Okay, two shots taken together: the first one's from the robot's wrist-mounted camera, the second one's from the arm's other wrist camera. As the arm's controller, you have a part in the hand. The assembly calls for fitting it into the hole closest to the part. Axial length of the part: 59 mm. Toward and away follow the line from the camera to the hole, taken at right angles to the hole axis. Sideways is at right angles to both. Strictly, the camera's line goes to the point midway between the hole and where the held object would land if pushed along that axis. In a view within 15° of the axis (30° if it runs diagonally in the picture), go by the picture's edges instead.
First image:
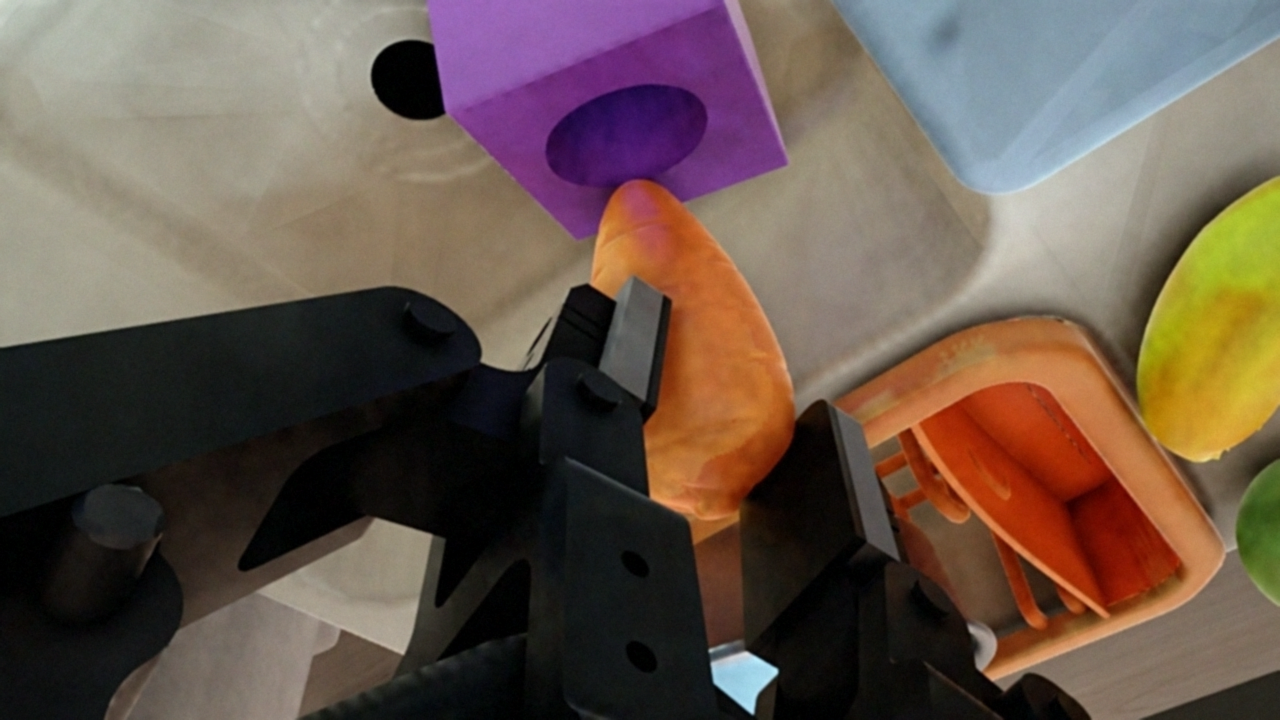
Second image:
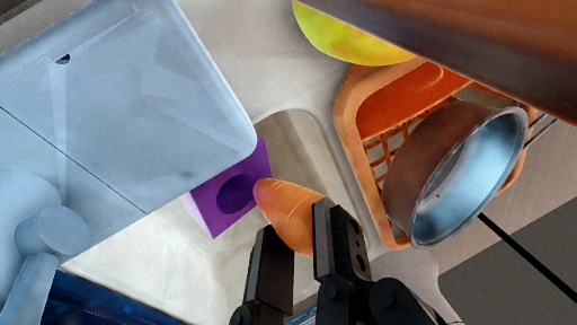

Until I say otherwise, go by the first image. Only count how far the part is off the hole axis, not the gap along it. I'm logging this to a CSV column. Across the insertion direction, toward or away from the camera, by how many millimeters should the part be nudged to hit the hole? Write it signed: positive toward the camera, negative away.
14

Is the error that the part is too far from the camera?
Yes

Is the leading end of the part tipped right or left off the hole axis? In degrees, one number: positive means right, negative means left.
-1.2

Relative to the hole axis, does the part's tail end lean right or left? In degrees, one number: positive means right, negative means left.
1.2

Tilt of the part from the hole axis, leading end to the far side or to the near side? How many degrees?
far side, 0.4 degrees
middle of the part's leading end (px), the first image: [636, 185]
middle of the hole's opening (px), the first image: [627, 139]
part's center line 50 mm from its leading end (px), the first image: [708, 459]
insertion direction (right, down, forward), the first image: [-0.21, -0.92, 0.34]
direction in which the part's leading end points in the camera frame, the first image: [-0.22, -0.91, 0.35]
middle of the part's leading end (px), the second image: [256, 184]
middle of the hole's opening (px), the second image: [237, 193]
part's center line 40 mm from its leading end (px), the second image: [306, 220]
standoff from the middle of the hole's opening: 0 mm
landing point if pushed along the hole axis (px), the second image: [256, 184]
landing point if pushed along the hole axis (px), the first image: [635, 183]

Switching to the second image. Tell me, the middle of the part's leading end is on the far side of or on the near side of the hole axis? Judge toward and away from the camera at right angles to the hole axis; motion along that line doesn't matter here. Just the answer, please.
far side
